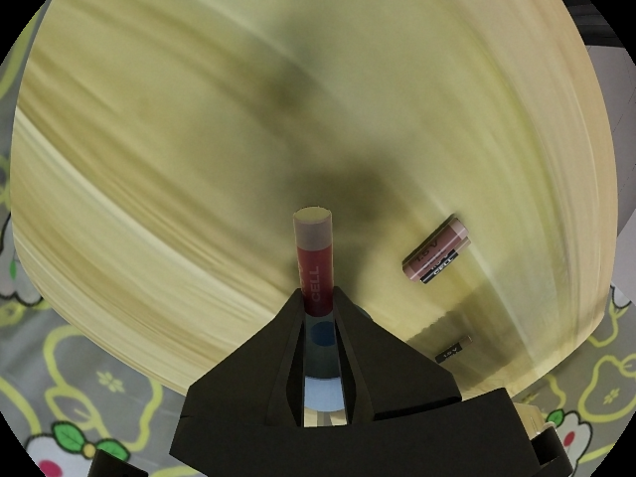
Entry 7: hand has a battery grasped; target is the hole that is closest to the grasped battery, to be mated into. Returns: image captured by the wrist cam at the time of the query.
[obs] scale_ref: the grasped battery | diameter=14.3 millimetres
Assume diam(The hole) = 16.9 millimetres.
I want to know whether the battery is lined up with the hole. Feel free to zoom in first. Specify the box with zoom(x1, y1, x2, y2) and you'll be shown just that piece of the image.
zoom(250, 200, 410, 360)
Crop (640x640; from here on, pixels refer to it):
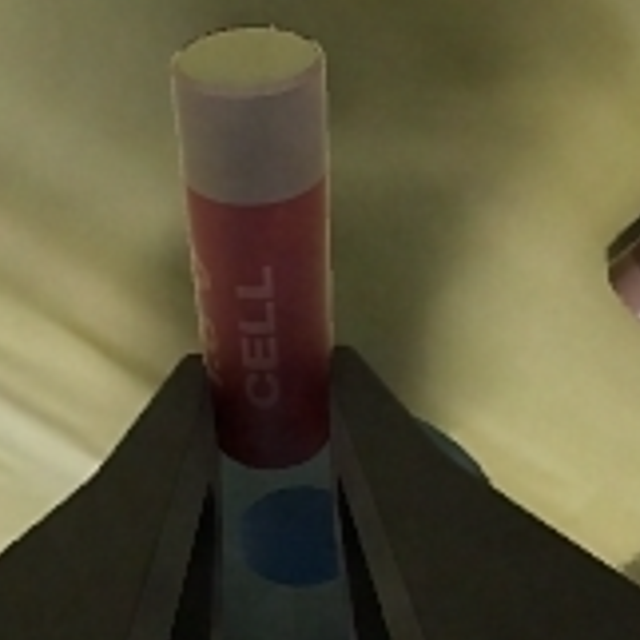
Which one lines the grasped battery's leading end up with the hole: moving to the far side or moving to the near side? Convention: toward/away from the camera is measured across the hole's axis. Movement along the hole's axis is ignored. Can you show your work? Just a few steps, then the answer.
Leading end at (273, 434), hole at (301, 534)
Gap along the axis ≈ 16.7 mm
Pushed straight in, it lands at (278, 519)
Its miss has a component of 16.5 px to the far side
Scale that way ≈ 5.88 px/mm
Offset = 16.5 / 5.88 = 2.8 mm
Answer: near side
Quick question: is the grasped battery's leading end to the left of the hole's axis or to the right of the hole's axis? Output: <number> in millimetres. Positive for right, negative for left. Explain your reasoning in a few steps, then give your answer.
Leading end at (273, 434), hole at (301, 534)
Gap along the axis ≈ 16.7 mm
Pushed straight in, it lands at (278, 519)
Its miss has a component of 21.5 px left
Scale that way ≈ 7.62 px/mm
Offset = 21.5 / 7.62 = 2.8 mm
Answer: -2.8
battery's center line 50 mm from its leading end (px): (247, 58)
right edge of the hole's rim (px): (366, 530)
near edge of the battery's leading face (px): (275, 478)
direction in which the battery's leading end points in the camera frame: [0.05, 0.85, 0.52]
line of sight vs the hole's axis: 37 degrees
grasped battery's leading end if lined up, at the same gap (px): (297, 450)
